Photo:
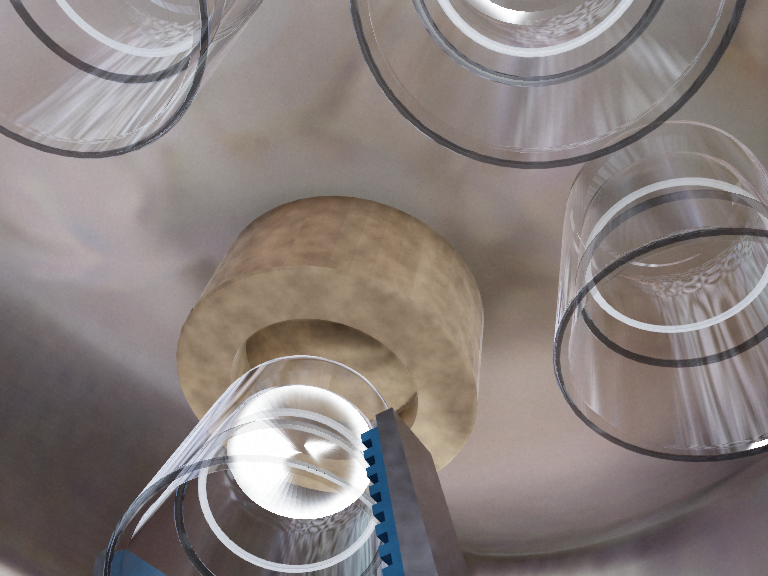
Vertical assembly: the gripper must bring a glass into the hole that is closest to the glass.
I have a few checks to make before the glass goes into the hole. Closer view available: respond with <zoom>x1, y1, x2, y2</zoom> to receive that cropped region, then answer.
<zoom>70, 136, 510, 576</zoom>
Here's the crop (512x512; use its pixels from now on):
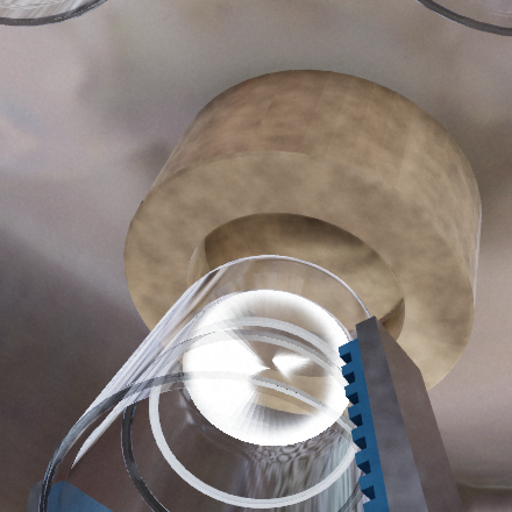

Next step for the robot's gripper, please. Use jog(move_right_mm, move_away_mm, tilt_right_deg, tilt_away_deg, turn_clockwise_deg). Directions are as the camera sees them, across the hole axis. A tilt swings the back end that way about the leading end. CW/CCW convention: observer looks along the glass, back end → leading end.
jog(0.8, -4.3, -1, 20, 0)

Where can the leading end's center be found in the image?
(274, 351)

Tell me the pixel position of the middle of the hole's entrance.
(294, 300)

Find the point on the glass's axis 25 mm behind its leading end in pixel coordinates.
(257, 412)

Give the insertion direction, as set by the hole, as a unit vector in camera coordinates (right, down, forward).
[0.16, -0.58, 0.80]

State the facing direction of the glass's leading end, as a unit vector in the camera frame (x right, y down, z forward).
[0.03, -0.28, 0.96]

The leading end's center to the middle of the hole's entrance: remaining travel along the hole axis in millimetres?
12.5 mm

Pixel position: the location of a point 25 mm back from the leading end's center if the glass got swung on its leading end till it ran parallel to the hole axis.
(244, 444)

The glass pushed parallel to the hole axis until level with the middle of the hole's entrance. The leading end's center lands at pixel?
(287, 311)

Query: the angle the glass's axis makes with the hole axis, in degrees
20
